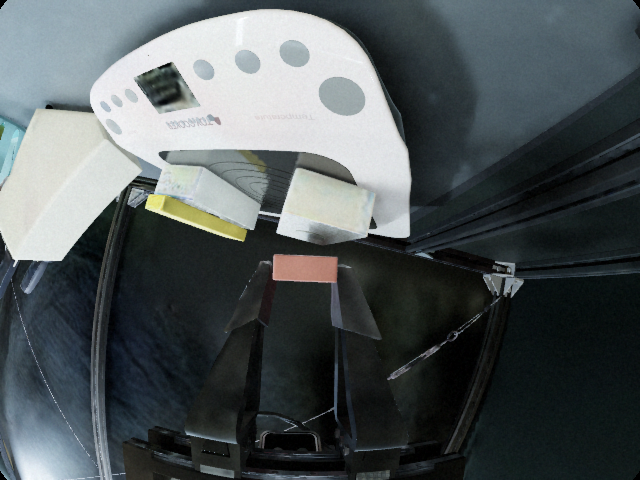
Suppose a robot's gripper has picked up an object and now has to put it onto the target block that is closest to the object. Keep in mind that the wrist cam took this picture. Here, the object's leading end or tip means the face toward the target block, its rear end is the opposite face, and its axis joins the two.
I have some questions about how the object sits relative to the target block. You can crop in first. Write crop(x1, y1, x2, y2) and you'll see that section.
crop(250, 150, 430, 330)
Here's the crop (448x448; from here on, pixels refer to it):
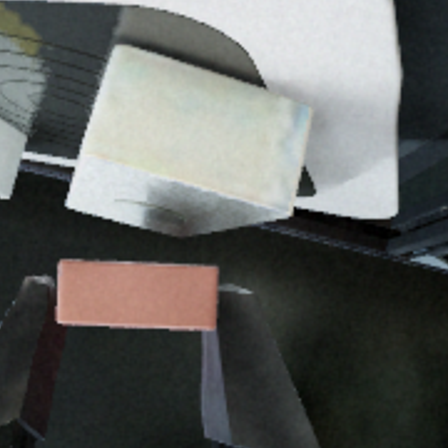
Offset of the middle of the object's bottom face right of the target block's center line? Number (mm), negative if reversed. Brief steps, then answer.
Leading end at (139, 261), target block at (151, 214)
Gap along the axis ≈ 10.5 mm
Pushed straight on, it lands at (151, 212)
Its miss has a component of 0.1 px right
Scale that way ≈ 4.71 px/mm
Offset = 0.1 / 4.71 = 0.0 mm
Answer: 0.0
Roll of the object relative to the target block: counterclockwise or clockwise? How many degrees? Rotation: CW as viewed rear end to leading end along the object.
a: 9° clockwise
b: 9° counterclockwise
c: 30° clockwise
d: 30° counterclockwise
b
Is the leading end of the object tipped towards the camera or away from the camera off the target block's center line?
towards
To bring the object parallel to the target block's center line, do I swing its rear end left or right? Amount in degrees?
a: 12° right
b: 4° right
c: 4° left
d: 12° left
d
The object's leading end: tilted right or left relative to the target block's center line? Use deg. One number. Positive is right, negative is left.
-12
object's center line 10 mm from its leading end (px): (137, 309)
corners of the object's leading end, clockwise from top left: (57, 255), (220, 262), (186, 264), (92, 260)
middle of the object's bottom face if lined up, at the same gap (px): (139, 261)
